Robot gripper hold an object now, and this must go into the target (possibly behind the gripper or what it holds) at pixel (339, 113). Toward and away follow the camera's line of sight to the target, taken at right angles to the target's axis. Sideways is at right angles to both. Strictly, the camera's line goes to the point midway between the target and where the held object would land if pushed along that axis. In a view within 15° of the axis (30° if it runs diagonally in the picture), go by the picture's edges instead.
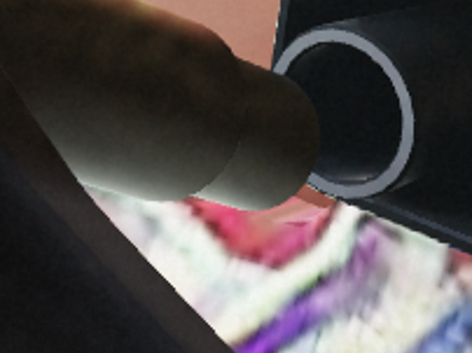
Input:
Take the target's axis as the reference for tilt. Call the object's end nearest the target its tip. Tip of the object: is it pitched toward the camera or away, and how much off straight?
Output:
Away, 12.3°
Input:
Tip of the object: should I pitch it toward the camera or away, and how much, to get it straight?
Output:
Toward, 12.3°
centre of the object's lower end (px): (259, 141)
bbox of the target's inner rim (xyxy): [282, 44, 399, 182]
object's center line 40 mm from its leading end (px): (22, 60)
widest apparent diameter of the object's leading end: 141 px
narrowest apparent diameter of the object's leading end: 123 px
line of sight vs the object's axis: 30.4°
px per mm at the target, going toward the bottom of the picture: 10.1
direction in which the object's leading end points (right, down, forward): [0.61, 0.30, 0.73]
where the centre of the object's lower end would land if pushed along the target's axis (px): (336, 116)
